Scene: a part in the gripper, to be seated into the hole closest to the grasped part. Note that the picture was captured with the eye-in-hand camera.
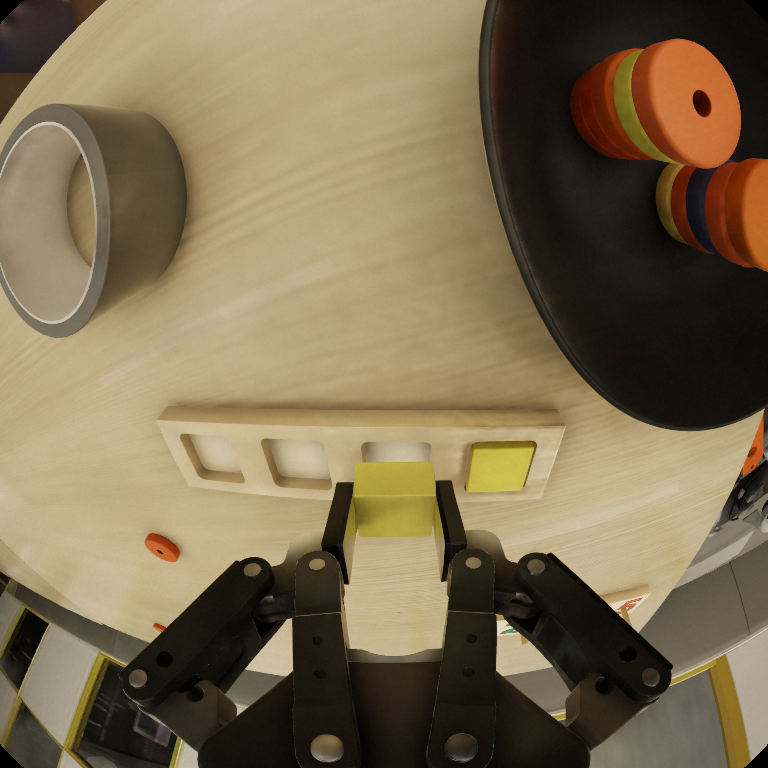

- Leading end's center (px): (394, 484)
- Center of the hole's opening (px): (397, 469)
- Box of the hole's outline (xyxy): [360, 441, 432, 493]
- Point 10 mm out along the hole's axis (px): (396, 484)

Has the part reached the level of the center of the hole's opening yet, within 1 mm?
No
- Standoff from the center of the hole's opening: 2.3 cm
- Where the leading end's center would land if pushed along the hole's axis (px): (397, 447)

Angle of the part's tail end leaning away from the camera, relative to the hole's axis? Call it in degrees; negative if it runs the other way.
3.2

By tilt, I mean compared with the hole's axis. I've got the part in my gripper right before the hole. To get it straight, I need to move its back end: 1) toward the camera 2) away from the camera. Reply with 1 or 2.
1

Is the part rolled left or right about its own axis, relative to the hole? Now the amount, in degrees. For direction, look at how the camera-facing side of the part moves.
Right, 1.5°

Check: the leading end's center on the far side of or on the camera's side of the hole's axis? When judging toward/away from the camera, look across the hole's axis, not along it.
Camera's side

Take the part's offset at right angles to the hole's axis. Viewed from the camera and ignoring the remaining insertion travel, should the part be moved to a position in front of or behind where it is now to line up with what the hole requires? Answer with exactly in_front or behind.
behind

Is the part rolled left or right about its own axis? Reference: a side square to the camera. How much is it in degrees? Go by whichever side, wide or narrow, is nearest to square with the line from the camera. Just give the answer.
Left, 0.1°

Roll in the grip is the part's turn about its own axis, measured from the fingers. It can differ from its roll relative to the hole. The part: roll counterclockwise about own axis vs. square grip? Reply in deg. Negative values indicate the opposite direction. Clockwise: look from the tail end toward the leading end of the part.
-1.1

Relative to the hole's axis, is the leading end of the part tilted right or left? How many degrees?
Left, 3.3°

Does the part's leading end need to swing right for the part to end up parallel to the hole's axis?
Yes
